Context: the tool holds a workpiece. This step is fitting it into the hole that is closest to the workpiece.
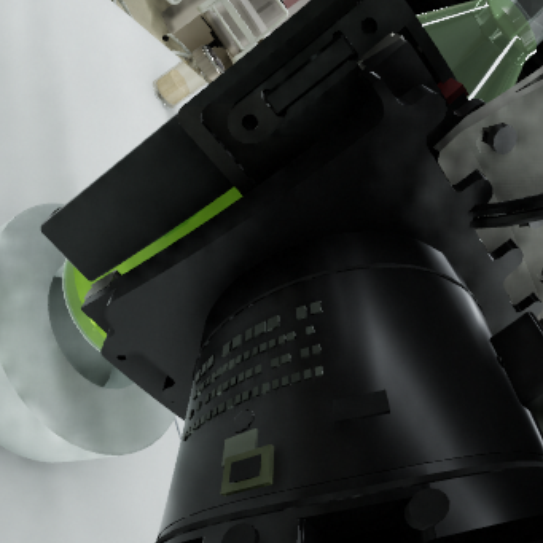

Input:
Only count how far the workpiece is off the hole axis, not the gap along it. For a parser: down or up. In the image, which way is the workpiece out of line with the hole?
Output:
up
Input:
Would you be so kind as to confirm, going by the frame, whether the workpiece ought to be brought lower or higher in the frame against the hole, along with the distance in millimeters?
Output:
Lower, 7 mm
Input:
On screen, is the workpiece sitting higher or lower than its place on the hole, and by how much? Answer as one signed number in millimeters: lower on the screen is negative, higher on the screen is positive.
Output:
+7 mm
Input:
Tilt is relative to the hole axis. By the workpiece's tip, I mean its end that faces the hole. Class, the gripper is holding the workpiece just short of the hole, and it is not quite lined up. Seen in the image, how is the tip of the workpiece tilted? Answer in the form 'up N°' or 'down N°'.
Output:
down 3°
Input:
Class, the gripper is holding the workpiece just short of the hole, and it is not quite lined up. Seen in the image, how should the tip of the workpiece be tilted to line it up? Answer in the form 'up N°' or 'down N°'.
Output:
up 3°
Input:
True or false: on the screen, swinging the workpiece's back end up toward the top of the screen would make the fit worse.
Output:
True
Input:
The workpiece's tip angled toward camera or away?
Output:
away
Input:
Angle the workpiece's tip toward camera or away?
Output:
toward
